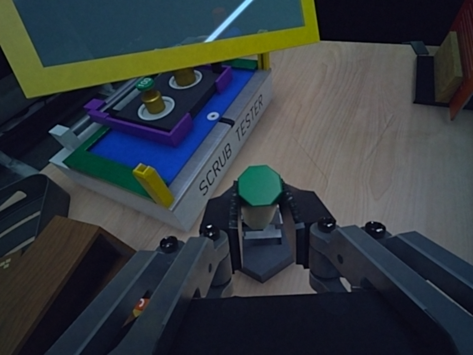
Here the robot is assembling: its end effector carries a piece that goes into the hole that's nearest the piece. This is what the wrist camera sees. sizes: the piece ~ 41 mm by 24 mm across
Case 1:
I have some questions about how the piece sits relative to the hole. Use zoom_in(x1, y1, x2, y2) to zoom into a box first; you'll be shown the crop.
zoom_in(150, 100, 350, 300)
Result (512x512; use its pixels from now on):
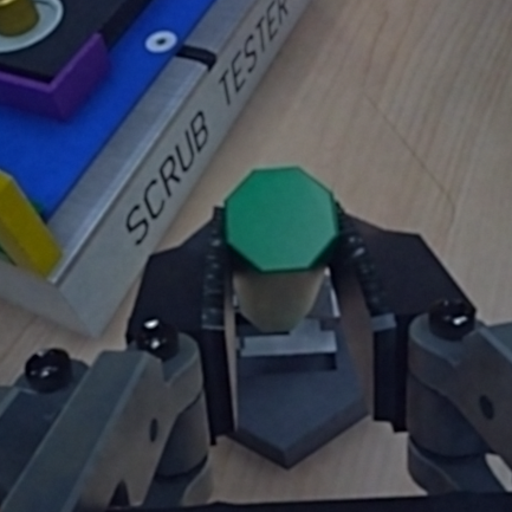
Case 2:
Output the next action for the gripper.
Tilt the piece's rear end 2° to the left and 17° away from the viewer, pivoting on its lower end. Then push it straight in.
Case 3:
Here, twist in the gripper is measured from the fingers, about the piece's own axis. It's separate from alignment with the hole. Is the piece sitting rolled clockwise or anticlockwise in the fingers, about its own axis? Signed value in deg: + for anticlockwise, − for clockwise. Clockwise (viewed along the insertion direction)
-1
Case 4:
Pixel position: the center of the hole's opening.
[276, 340]
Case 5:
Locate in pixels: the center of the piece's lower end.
[274, 321]
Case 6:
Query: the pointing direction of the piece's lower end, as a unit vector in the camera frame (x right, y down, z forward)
[0.07, 0.36, 0.93]
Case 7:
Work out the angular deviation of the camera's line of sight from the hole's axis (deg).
24°
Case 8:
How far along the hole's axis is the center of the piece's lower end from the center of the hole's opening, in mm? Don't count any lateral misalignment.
17 mm
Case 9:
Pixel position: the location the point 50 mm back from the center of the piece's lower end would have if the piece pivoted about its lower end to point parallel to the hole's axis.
[261, 246]
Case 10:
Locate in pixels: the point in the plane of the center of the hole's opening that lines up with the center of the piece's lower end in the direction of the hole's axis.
[278, 341]
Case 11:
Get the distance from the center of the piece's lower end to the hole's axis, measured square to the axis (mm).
1 mm
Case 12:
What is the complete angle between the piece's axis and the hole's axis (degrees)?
17°
